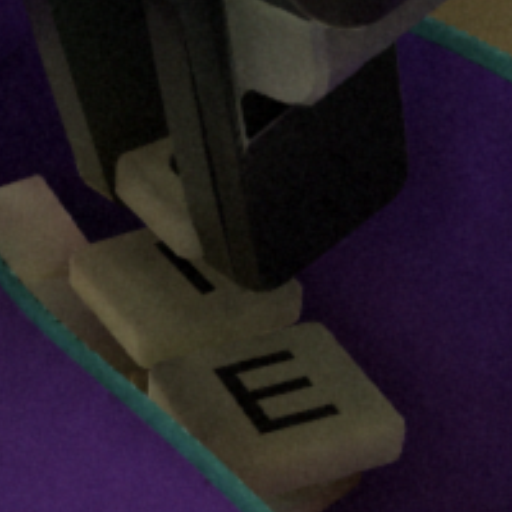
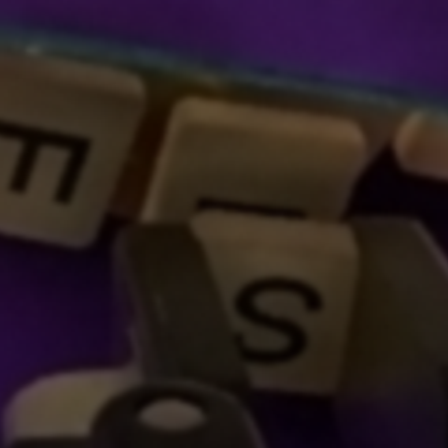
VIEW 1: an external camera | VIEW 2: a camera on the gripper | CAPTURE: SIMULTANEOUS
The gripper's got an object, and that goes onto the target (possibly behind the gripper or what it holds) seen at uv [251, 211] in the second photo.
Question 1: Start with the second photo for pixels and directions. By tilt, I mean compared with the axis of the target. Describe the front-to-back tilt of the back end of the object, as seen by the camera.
Leaning away from the camera
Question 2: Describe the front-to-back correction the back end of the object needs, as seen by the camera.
Leaning toward the camera
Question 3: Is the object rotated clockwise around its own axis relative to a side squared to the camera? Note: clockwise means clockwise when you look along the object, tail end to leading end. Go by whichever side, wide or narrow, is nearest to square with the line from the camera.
Yes
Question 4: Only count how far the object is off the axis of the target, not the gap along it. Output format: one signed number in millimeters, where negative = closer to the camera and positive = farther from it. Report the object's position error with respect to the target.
5.5
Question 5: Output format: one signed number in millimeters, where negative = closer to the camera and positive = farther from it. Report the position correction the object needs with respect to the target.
-5.5
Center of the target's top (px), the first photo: (183, 265)
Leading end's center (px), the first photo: (219, 200)
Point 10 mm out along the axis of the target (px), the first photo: (185, 183)
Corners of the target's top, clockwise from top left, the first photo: (64, 247), (219, 199), (309, 284), (143, 338)
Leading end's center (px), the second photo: (265, 288)
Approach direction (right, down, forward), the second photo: [-0.04, -0.58, 0.81]
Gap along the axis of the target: 5.3 mm
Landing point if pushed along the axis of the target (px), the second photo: (256, 254)
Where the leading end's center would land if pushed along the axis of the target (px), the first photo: (217, 242)
